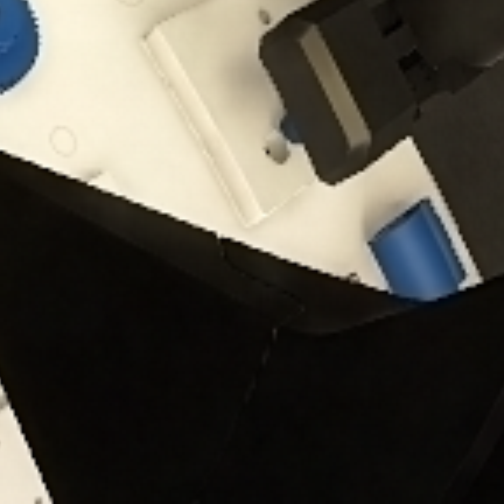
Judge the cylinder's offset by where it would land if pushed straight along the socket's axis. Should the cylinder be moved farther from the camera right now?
No

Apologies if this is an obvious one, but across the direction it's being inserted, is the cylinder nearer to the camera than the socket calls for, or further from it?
further
